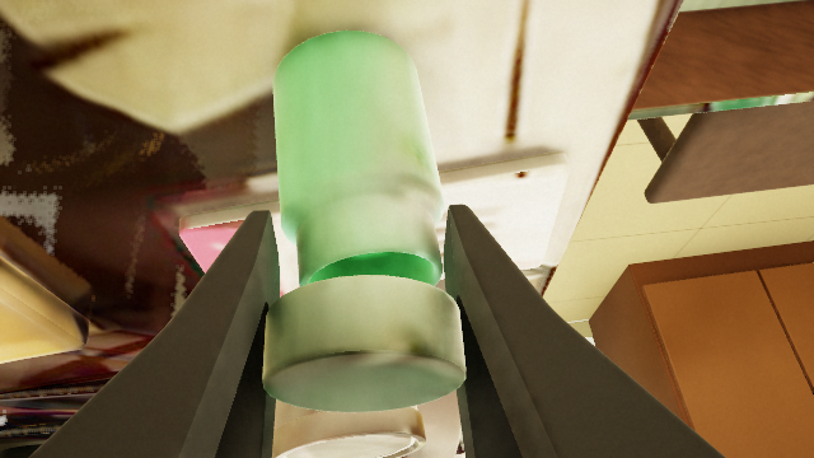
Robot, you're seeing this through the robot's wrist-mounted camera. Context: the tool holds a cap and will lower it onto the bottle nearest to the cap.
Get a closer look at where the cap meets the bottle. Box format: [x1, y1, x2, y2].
[180, 100, 510, 430]
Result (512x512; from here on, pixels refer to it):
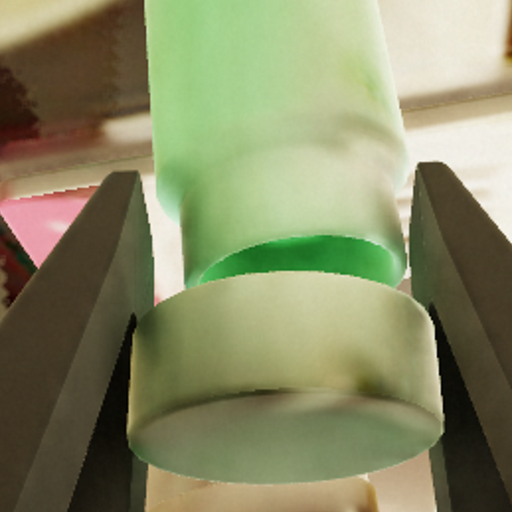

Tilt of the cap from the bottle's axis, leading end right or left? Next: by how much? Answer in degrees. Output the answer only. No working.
Right, 5°

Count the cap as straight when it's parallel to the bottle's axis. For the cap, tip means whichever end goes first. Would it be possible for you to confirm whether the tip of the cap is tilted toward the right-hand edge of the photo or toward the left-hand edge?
It is tilted toward the right-hand edge.

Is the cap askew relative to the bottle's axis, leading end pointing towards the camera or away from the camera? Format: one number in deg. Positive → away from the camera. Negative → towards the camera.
1

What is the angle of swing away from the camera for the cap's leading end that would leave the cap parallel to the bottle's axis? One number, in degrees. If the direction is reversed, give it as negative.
-1

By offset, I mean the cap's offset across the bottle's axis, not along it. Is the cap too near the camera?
Yes

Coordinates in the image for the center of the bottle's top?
(298, 284)

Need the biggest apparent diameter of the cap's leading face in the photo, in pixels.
299 px

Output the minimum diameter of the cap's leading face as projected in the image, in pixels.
118 px

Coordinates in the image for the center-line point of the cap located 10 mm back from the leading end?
(287, 434)

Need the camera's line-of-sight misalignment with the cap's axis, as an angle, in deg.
67°

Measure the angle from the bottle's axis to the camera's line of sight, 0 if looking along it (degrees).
65°

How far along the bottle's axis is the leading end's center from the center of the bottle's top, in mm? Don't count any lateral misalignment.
9.0 mm

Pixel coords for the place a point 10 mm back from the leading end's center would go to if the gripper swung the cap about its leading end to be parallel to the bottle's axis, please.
(296, 434)

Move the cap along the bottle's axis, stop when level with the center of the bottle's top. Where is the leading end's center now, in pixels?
(275, 255)
